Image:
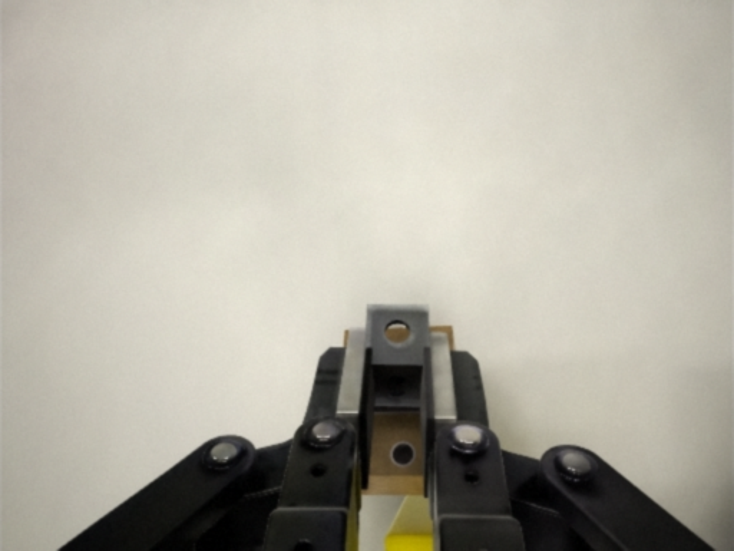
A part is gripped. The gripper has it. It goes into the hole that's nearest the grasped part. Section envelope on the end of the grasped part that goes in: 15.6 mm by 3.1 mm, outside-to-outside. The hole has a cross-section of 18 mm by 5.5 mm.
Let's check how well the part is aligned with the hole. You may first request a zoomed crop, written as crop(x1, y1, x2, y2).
crop(340, 310, 490, 460)
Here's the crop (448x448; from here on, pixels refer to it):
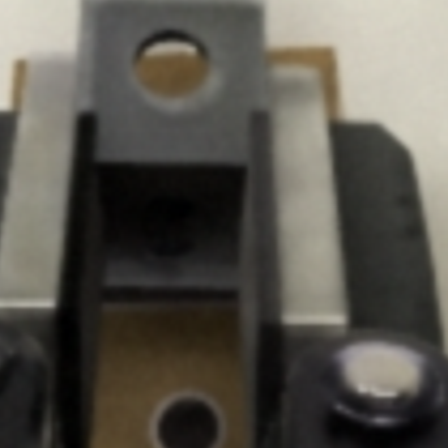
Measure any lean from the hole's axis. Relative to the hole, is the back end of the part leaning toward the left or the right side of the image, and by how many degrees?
Toward the right side, 8 degrees
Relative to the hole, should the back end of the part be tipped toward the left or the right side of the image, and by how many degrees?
Toward the left side, 8 degrees
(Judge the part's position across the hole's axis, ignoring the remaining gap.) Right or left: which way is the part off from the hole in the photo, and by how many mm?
Left, 1.7 mm
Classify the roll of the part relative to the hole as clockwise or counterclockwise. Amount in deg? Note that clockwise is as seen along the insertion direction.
1 degree counterclockwise
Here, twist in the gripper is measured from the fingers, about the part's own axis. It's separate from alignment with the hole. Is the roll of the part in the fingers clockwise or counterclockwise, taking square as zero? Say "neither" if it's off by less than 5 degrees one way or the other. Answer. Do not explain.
neither
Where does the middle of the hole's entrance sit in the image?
(191, 273)
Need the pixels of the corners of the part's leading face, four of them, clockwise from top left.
(87, 254), (254, 257), (255, 289), (85, 285)
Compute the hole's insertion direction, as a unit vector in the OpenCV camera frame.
[0.19, 0.54, 0.82]
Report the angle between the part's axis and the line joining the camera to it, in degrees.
22
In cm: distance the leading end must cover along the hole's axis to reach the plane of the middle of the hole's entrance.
0.25 cm
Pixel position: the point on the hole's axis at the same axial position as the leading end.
(187, 263)
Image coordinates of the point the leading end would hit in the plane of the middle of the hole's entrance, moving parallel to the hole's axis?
(174, 281)
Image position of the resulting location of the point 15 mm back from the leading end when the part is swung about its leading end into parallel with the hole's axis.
(144, 206)
